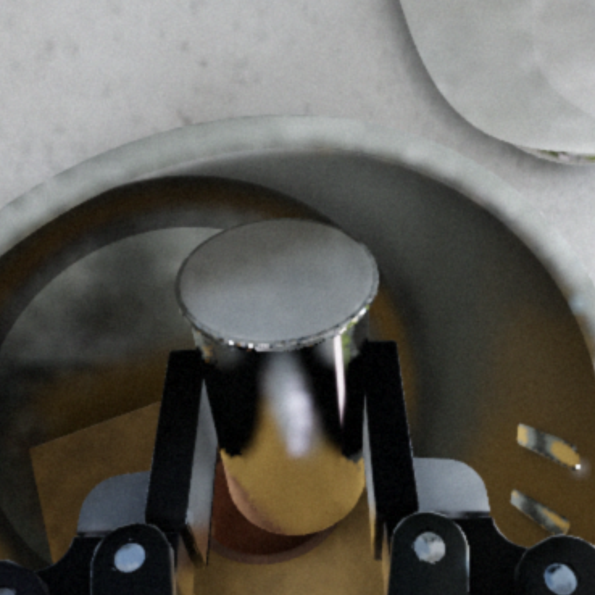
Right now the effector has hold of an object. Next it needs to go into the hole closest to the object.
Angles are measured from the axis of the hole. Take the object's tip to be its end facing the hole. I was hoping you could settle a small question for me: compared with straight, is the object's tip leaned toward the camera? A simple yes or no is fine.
No

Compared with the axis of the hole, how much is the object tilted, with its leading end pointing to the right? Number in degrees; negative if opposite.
-1

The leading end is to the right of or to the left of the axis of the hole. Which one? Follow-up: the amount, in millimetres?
right, 7.4 mm

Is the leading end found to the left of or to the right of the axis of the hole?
right

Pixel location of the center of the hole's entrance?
[268, 493]

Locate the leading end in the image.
[297, 475]

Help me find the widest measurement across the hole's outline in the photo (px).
139 px

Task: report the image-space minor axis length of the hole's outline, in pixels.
111 px

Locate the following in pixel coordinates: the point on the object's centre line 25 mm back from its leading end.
[290, 406]

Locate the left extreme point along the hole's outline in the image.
[198, 505]

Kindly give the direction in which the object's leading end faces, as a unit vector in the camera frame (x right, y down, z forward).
[0.03, 0.71, 0.70]

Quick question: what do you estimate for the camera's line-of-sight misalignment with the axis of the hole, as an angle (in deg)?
38°

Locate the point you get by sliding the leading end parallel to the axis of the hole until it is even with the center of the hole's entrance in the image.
[298, 489]

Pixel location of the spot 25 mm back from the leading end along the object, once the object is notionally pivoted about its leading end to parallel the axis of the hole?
[287, 400]

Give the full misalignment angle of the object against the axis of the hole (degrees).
4°
